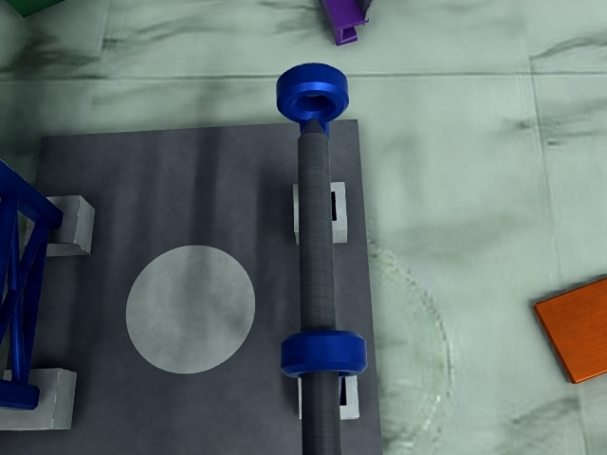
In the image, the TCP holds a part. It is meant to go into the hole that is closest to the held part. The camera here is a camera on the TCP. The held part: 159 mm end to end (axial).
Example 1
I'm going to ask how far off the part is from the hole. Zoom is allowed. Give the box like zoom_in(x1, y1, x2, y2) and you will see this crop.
zoom_in(220, 80, 350, 210)
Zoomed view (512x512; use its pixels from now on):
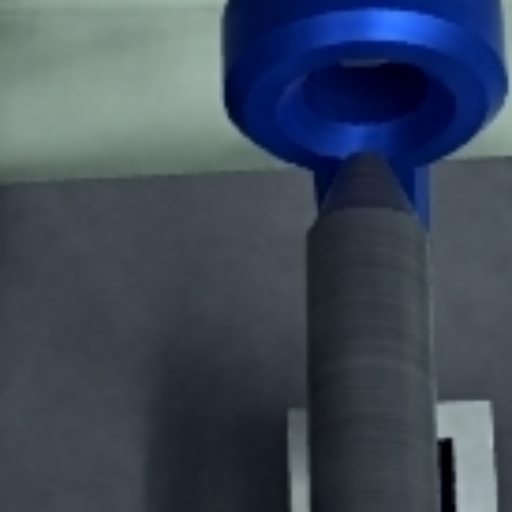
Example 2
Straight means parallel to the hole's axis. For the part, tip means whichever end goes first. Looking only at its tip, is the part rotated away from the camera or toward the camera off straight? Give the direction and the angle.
Away from the camera, 3°
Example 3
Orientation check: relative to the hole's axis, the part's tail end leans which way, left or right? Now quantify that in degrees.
left, 1 degree
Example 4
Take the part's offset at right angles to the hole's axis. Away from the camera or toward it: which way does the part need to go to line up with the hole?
toward
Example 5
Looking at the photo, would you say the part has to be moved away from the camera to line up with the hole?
No
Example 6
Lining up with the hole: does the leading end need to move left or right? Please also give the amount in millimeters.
right, 0.4 mm
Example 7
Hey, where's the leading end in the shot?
(364, 160)
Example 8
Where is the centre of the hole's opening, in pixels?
(366, 111)
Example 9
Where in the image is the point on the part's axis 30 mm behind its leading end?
(372, 430)
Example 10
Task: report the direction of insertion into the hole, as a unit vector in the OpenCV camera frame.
[-0.03, -0.93, 0.36]
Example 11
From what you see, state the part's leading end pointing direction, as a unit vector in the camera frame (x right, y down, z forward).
[-0.02, -0.92, 0.40]
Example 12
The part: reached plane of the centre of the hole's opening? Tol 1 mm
no
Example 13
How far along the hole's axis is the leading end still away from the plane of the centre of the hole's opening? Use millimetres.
4.1 mm
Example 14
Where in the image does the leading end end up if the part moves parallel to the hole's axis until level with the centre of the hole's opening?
(363, 125)
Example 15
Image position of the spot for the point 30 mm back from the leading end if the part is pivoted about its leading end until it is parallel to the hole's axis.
(376, 436)
